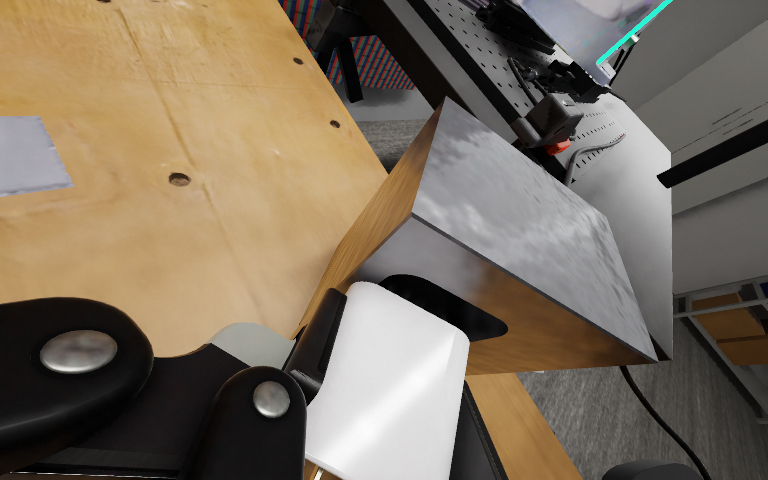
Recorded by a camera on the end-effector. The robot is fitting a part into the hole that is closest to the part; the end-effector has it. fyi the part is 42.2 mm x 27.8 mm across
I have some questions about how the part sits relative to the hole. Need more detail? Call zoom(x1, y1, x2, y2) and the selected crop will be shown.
zoom(220, 140, 560, 480)
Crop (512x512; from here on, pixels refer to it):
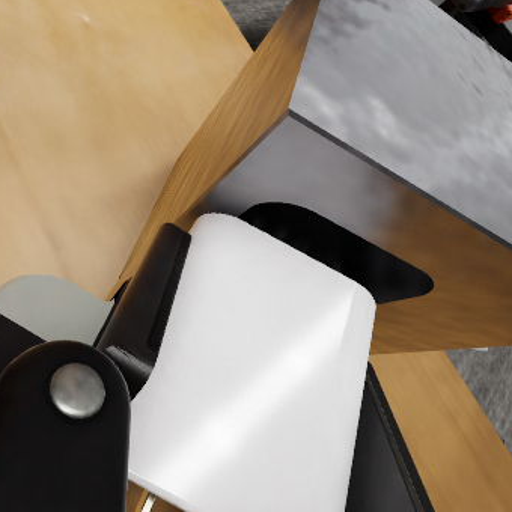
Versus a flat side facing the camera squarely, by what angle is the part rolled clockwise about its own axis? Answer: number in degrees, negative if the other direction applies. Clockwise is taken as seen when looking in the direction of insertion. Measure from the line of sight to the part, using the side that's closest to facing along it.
12
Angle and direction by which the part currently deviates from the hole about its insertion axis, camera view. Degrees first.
11° counterclockwise
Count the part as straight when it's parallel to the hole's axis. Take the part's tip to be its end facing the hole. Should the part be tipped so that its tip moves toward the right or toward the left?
Its tip should move toward the left.
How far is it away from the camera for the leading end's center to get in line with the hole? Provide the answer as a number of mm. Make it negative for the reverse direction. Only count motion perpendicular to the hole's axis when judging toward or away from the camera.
-4
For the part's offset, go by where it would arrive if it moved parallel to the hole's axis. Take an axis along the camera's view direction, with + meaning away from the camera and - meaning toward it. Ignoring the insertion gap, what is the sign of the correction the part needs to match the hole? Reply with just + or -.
-
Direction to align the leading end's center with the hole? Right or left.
right
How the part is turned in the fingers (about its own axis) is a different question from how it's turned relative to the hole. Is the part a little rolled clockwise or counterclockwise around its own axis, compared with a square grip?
counterclockwise
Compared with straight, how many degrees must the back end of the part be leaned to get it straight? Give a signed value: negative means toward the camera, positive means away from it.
+7°
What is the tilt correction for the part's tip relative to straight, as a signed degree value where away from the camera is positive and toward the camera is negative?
-7°
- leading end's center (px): (274, 274)
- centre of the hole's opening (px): (323, 260)
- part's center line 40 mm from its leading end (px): (192, 497)
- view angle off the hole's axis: 65°
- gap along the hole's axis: 4 mm
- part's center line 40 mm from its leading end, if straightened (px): (218, 507)
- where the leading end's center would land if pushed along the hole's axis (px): (278, 257)
